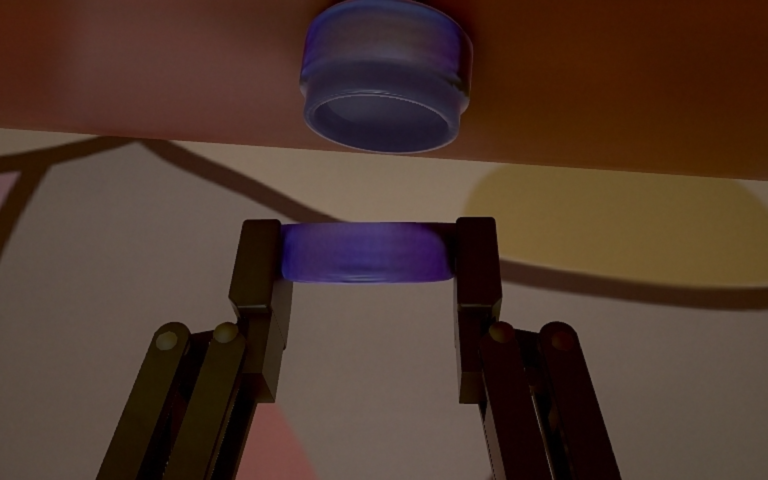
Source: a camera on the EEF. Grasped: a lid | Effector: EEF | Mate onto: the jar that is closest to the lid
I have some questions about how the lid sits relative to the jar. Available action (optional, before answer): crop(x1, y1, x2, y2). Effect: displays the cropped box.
crop(200, 0, 520, 320)
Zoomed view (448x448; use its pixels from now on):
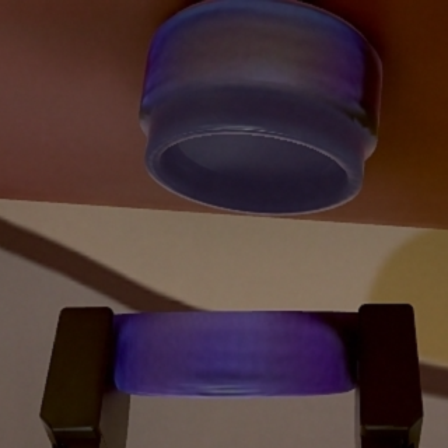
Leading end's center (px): [238, 314]
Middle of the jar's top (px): [253, 176]
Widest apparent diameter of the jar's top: 221 px
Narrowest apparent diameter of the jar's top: 83 px
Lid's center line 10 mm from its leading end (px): [238, 384]
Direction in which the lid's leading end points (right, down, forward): [-0.01, -1.00, 0.00]
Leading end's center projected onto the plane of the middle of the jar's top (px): [251, 186]
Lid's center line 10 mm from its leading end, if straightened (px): [230, 383]
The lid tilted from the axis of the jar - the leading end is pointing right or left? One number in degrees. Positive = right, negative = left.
-7
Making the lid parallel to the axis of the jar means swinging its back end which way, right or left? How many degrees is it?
7° left
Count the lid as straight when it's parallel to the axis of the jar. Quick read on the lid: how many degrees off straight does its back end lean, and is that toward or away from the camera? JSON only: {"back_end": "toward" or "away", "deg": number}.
{"back_end": "away", "deg": 13}
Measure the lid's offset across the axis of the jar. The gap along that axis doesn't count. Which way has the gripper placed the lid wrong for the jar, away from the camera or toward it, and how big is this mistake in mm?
Away from the camera, 3.7 mm.
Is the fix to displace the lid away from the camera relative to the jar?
No
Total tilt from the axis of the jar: 14°
